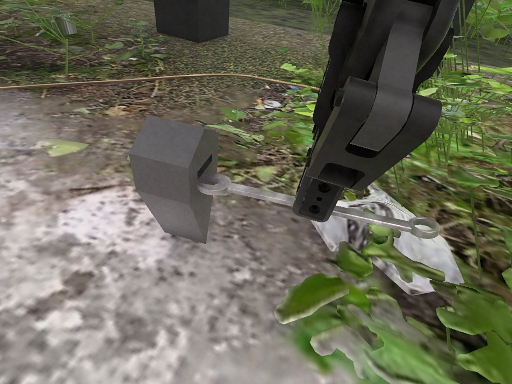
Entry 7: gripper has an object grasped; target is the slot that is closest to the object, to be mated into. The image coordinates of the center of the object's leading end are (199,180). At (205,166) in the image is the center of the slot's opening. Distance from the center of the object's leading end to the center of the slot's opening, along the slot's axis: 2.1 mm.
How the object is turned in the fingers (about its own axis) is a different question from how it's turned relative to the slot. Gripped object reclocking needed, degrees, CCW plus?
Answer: +9°

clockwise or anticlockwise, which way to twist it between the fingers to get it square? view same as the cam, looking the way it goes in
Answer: anticlockwise

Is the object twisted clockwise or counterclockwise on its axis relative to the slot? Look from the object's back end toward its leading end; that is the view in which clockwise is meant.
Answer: Clockwise

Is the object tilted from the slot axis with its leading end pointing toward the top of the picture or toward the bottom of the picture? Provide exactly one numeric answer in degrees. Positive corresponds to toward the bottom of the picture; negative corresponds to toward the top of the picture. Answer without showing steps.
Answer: +2

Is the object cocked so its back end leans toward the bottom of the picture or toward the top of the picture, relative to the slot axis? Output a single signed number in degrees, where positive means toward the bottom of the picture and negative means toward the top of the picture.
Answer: -2

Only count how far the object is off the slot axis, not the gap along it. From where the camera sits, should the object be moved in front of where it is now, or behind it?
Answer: behind

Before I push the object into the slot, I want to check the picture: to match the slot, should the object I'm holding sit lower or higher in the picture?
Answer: higher

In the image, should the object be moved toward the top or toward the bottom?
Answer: Top
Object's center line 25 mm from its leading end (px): (235,188)
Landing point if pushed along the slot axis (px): (196,179)
